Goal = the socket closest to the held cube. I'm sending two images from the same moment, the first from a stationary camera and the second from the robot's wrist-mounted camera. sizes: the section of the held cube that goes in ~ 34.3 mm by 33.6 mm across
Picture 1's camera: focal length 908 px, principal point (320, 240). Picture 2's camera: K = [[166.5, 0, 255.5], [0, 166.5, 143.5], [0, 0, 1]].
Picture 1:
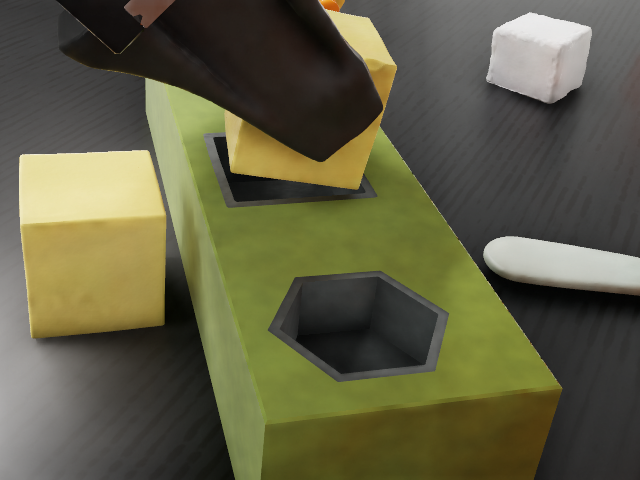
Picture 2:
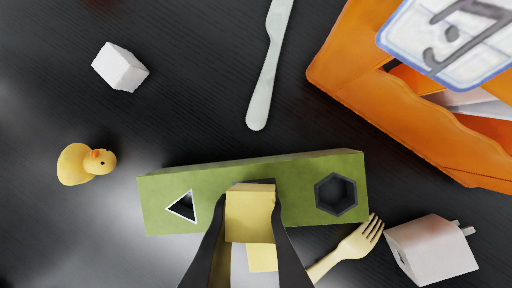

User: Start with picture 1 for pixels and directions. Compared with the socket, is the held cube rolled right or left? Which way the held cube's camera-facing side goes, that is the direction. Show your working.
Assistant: Across its leading end, its midline runs from (226, 141) to (348, 160)
Matched to the socket, that would run from (227, 145) to (346, 156)
So it's rolled about 7° left
Answer: left
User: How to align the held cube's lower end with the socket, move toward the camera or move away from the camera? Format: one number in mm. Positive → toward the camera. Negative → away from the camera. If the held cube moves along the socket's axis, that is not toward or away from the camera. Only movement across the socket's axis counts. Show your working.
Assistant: Picture 1: leading end at (288, 151), socket at (286, 164)
Picture 2: leading end at (256, 203), socket at (256, 201)
Let g be the gap along the axis, d the offset away from picture 1's camera, and s the offset to the right in picture 1
s ≈ 0.3 mm
In picture 1 it looks 3.5 mm out along the axis: 0.88 g + 0.47 d = 3.5
In picture 2 it looks 0.1 mm across the axis (right is positive): -1.0 d - 0.08 s = 0.1
Solving: g = 4.0 mm, d = -0.1 mm
Answer: -0.1
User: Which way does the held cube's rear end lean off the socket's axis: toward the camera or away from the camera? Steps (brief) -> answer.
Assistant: If it were straight, the held cube would be seen about 63° from end-on
It's seen about 64° from end-on
Its rear end leans 64 - 63 = 1° away from the camera, so its leading end points toward the camera
Answer: away
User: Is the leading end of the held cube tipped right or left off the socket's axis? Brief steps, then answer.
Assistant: Leading end at (288, 151)
10 mm back along its center line: (296, 117)
If it were straight, that would be at (291, 116)
The difference has a component of 5.7 px right
At about 3.88 px/mm, that's 5.7 / 3.88 = 1.5 mm
Its rear end leans asin(1.5 / 10) = 9° that way, so its leading end points left
Answer: left
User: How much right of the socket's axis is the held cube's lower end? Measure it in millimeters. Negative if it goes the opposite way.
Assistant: 0.3
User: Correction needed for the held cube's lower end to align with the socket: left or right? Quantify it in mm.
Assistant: left, 0.3 mm
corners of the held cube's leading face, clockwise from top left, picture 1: (222, 113), (338, 132), (359, 192), (229, 173)
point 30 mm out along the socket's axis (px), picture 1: (295, 58)
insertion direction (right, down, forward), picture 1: [-0.09, 0.84, 0.54]
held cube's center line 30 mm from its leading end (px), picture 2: (251, 214)
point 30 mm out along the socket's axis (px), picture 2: (252, 218)
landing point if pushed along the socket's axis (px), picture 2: (256, 201)
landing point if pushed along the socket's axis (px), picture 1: (287, 164)
